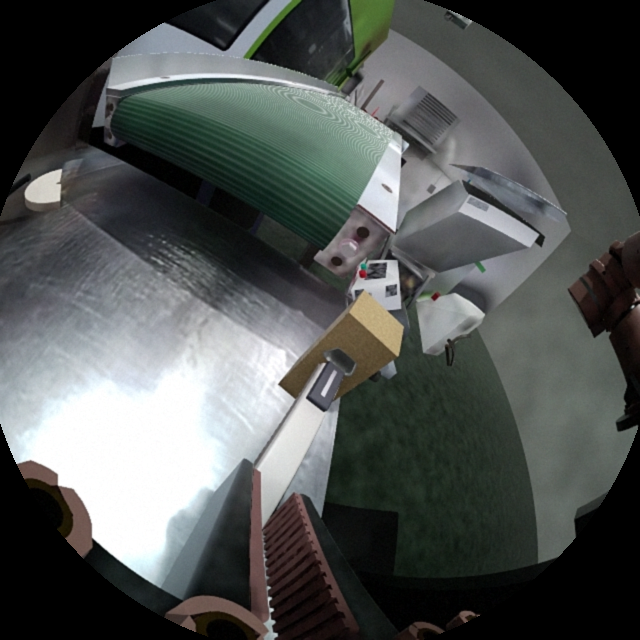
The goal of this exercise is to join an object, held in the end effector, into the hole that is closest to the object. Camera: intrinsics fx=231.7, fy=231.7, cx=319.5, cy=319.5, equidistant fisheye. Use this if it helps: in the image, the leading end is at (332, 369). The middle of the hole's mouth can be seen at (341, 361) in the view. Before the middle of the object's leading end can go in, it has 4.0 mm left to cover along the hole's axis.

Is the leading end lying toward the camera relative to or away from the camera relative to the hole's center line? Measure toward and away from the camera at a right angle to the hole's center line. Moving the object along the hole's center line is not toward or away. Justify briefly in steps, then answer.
Leading end at (332, 369), hole at (341, 361)
Gap along the axis ≈ 4.0 mm
Pushed straight in, it lands at (335, 365)
Its miss has a component of 6.7 px away from the camera
Scale that way ≈ 1.32 px/mm
Offset = 6.7 / 1.32 = 5.1 mm
Answer: away
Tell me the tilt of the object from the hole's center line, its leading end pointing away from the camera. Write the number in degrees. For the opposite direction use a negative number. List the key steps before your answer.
Leading end at (332, 369)
50 mm back along its center line: (292, 442)
If it were straight, that would be at (290, 440)
The difference has a component of 1.0 px away from the camera
At about 1.0 px/mm, that's 1.0 / 1.0 = 1.0 mm
Its back end leans asin(1.0 / 50) = 1° that way, so its leading end points toward the camera
Answer: -1
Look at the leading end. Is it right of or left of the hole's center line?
left
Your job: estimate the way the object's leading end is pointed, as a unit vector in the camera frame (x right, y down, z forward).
[0.37, -0.46, 0.80]
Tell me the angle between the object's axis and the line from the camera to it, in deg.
45
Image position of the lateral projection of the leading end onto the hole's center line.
(338, 365)
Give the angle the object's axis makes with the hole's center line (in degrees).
2
